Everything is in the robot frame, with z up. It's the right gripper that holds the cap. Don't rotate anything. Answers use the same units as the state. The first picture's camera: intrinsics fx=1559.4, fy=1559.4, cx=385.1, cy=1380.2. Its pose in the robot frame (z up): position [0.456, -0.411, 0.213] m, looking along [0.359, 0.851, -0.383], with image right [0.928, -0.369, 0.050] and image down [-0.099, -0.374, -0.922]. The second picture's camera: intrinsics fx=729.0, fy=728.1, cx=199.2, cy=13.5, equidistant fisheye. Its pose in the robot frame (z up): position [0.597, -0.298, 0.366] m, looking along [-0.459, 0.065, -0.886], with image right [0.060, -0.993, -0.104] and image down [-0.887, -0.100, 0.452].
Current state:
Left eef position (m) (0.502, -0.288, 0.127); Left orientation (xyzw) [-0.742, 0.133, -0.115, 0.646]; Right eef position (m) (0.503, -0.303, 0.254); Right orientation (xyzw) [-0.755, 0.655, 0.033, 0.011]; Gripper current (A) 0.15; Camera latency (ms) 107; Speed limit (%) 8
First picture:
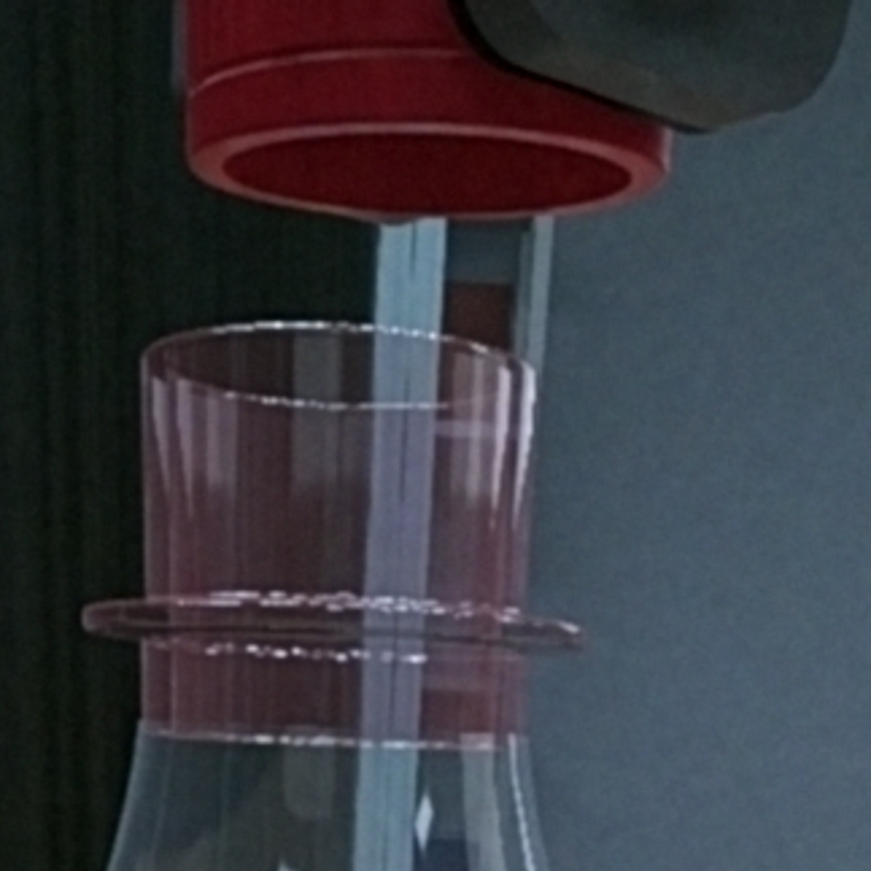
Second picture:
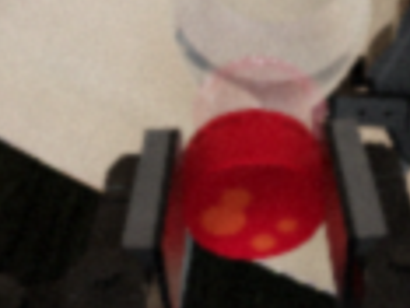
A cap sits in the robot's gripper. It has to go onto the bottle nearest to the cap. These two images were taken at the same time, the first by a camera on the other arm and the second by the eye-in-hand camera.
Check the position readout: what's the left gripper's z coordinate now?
0.127
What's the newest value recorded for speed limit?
8%
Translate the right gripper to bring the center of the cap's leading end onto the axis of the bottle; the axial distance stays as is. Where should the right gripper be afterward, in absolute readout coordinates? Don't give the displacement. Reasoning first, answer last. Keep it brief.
Now at (0.503, -0.303, 0.254)
Move by (-0.006, -0.001, 0.000)
x: 0.503 - 0.006 = 0.497
y: -0.303 - 0.001 = -0.304
z: 0.254 + 0.000 = 0.254
Final answer: (0.497, -0.304, 0.254)
